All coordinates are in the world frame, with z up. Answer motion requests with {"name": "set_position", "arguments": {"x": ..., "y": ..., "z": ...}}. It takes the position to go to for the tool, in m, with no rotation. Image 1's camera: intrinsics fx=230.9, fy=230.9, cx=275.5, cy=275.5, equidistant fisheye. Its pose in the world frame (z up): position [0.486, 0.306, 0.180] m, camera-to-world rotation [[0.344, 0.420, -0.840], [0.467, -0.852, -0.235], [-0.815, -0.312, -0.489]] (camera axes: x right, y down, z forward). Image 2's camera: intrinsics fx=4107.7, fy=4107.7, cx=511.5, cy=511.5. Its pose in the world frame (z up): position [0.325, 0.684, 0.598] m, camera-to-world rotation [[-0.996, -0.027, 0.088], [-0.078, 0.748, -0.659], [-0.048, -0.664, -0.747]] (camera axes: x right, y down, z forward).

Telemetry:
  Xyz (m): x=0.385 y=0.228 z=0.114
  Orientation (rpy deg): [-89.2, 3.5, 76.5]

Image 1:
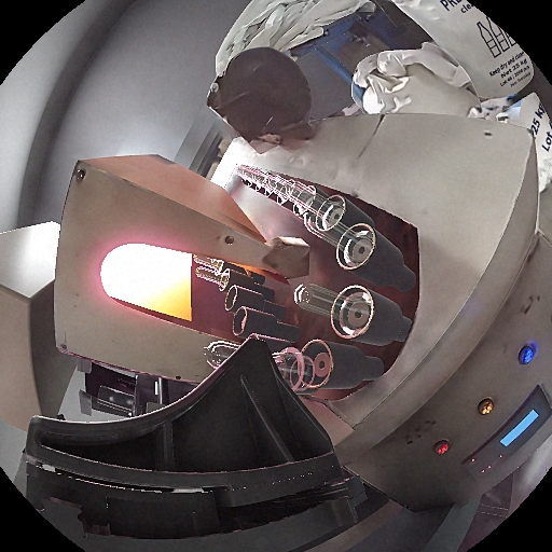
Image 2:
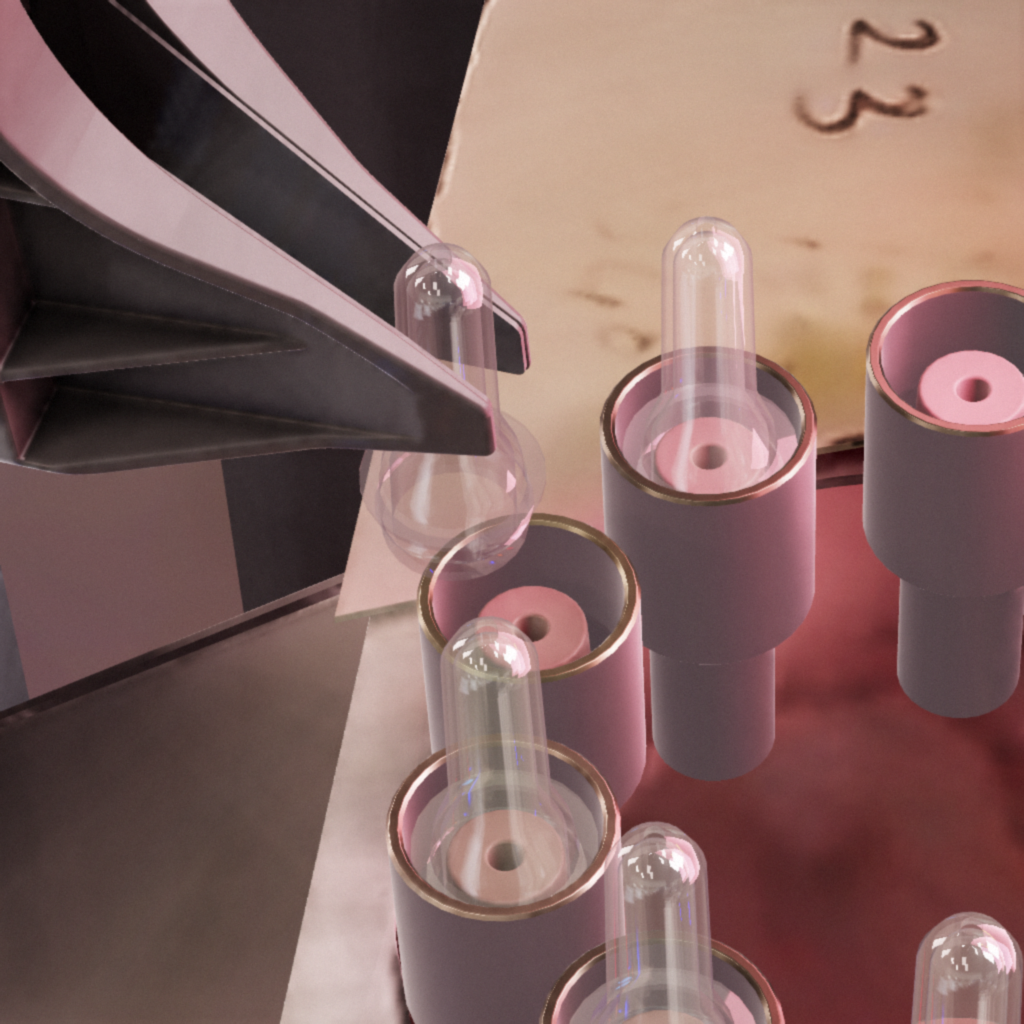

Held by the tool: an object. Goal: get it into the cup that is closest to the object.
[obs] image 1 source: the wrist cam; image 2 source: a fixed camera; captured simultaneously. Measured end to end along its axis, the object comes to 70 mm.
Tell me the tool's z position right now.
0.114 m
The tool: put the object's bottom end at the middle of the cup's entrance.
{"name": "set_position", "arguments": {"x": 0.373, "y": 0.228, "z": 0.095}}
